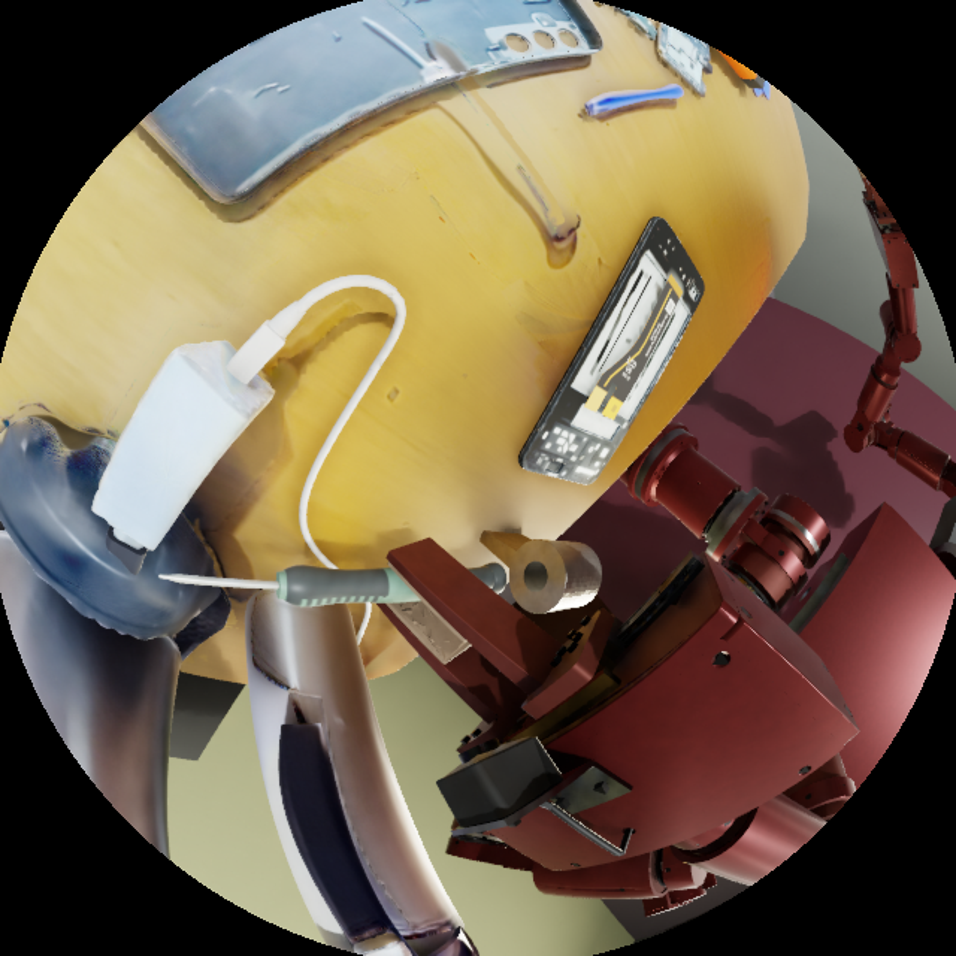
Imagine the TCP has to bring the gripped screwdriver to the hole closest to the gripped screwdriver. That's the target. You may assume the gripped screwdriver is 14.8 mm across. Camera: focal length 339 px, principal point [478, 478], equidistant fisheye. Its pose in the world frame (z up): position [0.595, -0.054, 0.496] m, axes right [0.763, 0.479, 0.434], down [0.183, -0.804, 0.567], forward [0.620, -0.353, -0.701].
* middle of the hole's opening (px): [535, 576]
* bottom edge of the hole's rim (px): [535, 592]
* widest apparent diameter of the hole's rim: 31 px
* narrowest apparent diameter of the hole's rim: 24 px
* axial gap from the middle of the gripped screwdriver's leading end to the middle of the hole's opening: 26.6 mm
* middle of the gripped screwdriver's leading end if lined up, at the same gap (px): [498, 577]
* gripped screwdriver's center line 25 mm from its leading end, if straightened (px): [454, 578]
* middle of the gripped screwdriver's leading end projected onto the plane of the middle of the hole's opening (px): [535, 576]

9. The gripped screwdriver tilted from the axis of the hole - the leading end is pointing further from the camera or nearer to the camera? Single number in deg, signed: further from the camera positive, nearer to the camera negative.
3

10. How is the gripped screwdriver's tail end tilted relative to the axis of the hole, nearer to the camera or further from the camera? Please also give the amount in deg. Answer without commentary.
3 deg nearer

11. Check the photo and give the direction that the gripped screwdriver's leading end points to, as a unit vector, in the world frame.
[1.00, -0.01, -0.08]

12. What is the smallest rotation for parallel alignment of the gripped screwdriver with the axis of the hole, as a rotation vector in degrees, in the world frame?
[0, -5, 1]

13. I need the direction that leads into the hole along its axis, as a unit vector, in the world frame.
[1.00, 0.00, 0.00]
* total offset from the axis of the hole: 0.2 mm
